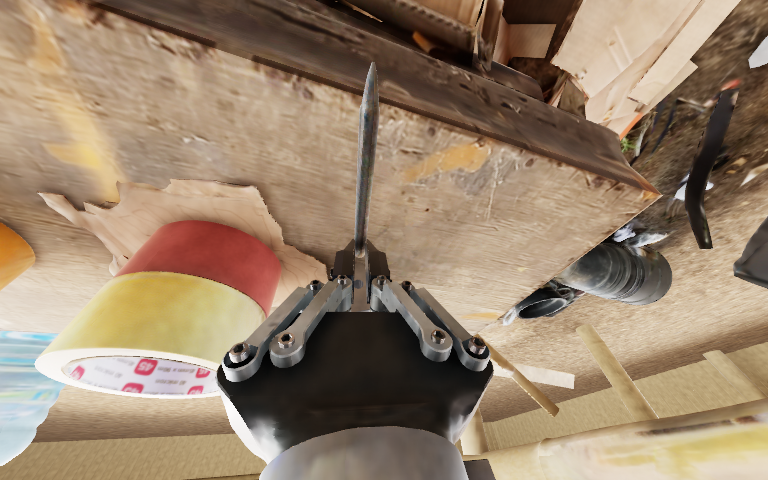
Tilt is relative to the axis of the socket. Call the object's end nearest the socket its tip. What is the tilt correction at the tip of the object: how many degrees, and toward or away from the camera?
8° toward the camera
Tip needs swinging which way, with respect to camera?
Toward the camera.
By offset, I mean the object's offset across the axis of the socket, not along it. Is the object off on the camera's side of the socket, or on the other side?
the other side
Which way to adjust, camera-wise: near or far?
Near.
